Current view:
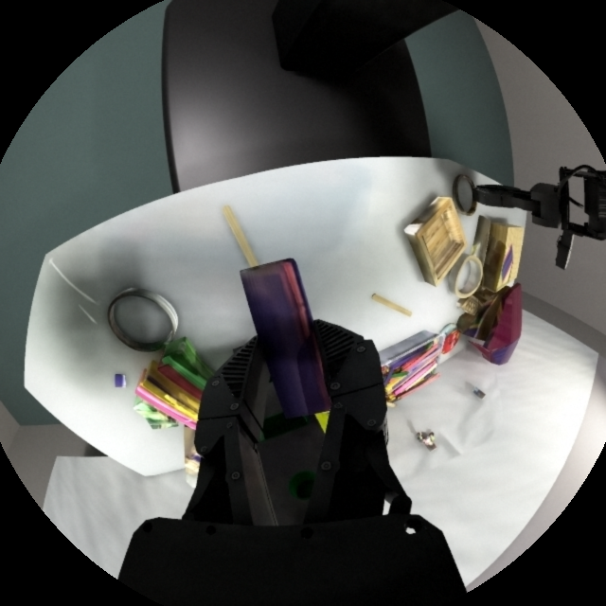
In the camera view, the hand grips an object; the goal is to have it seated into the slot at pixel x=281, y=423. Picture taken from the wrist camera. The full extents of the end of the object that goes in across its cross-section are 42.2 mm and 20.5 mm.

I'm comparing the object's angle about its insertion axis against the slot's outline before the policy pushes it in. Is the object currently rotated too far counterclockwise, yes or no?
No.
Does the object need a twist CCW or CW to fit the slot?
It needs a 16° twist CCW.
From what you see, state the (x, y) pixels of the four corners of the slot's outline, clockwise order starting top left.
[255, 422], [300, 406], [308, 423], [260, 440]
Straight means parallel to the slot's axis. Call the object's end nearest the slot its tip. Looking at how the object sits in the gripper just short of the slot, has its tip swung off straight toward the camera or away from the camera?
Its tip has swung 13° toward the camera.
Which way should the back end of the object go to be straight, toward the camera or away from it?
Toward the camera, by 13°.
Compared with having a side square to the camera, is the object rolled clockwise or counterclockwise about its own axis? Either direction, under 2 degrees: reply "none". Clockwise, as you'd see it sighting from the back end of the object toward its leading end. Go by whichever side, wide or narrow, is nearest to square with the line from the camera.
clockwise
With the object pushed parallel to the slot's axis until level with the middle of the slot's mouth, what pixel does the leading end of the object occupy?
[313, 414]
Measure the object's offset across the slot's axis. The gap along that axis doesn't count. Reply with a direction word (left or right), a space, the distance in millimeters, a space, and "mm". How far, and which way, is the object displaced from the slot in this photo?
right 29 mm
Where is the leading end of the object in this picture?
[311, 408]
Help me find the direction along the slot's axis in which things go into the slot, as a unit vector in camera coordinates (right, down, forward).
[0.21, 0.87, 0.45]
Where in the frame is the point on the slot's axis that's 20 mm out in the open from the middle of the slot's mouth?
[274, 410]
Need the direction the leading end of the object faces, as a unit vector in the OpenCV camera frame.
[0.24, 0.94, 0.24]
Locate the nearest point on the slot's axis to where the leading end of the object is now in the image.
[278, 417]
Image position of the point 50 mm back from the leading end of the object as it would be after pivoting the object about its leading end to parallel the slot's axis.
[297, 367]
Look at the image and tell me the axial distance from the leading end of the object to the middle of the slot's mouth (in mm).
9 mm
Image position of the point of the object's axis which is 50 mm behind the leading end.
[295, 358]
